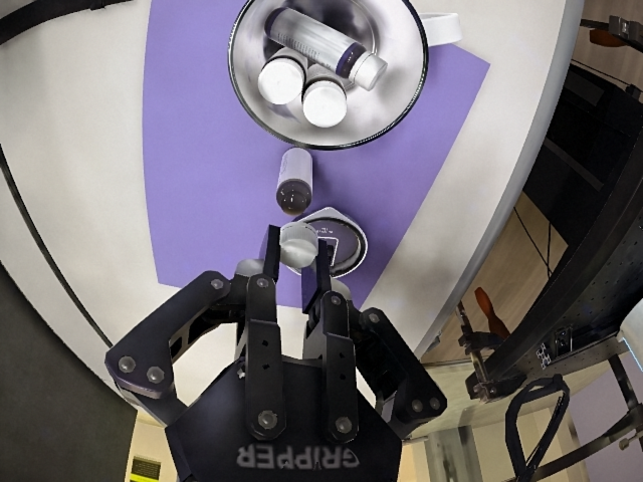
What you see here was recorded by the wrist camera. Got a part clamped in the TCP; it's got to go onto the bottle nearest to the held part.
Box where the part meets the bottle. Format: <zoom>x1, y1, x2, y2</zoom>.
<zoom>230, 160, 340, 270</zoom>
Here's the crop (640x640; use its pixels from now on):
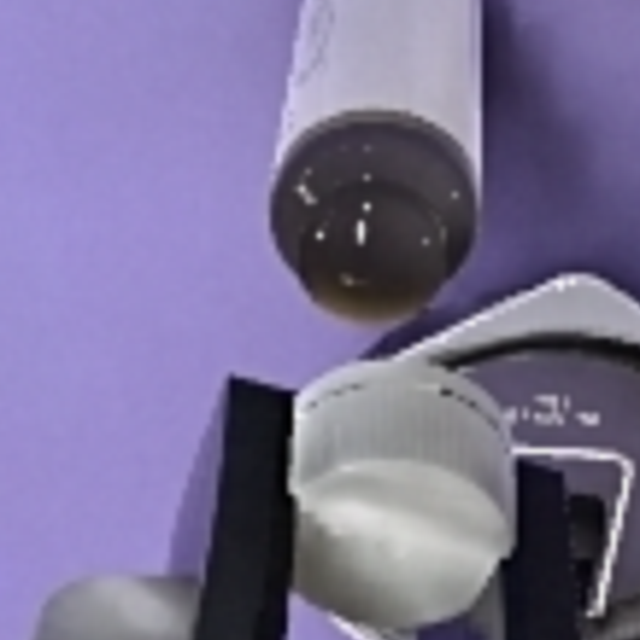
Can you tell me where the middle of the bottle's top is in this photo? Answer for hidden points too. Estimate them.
(371,267)
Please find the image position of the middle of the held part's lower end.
(394,447)
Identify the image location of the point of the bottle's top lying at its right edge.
(445,271)
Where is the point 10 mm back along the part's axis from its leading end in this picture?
(392,522)
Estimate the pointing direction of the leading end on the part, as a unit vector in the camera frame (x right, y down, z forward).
[-0.04, -0.68, 0.73]
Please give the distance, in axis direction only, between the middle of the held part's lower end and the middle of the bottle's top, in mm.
35.1 mm
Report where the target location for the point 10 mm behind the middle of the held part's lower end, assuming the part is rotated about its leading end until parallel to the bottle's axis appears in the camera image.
(391,521)
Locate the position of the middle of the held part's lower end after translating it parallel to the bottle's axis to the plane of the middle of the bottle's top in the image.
(403,233)
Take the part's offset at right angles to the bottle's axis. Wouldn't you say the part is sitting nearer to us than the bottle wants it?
Yes
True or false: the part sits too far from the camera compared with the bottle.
False
